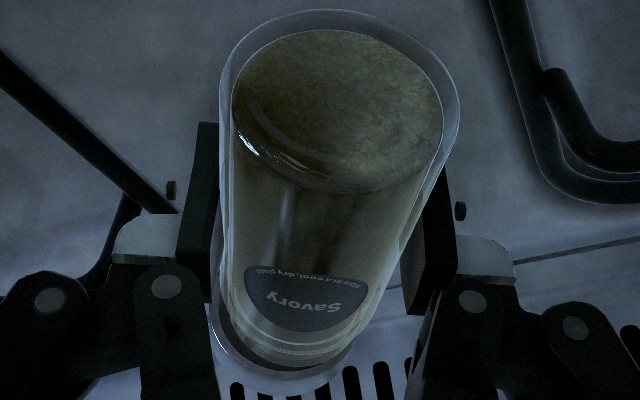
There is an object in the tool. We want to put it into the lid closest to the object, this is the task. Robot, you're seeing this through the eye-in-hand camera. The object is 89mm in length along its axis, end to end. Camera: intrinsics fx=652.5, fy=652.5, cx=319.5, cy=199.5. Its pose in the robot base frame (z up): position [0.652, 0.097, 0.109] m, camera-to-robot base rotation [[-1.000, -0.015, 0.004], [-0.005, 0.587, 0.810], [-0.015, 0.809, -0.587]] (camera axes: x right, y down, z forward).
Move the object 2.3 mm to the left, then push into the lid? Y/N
No. Swing the object's back end 2 degrees away from the viewer, pivoting on its leading end. Then make that move, and push it straight in.

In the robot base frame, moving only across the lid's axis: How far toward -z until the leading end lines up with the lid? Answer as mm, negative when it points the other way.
0.1

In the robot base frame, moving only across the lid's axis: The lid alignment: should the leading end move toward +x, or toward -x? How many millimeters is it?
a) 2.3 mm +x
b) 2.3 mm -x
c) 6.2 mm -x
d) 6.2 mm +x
a

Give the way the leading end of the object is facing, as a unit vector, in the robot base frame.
[0.12, 0.99, -0.03]

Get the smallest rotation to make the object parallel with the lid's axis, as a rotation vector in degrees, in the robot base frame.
[2, 0, -1]

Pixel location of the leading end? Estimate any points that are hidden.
(295, 301)

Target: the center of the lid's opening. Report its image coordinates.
(286, 305)

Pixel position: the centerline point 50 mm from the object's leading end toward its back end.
(316, 206)

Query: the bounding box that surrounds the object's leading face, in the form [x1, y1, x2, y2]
[228, 243, 362, 366]

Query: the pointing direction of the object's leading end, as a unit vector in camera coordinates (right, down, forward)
[-0.13, 0.55, 0.82]

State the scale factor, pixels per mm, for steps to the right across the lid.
3.4

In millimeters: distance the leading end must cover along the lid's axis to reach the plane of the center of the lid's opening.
3.4 mm

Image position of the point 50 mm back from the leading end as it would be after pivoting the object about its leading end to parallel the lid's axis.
(319, 199)

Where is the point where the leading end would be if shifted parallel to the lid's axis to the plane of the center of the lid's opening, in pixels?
(294, 306)
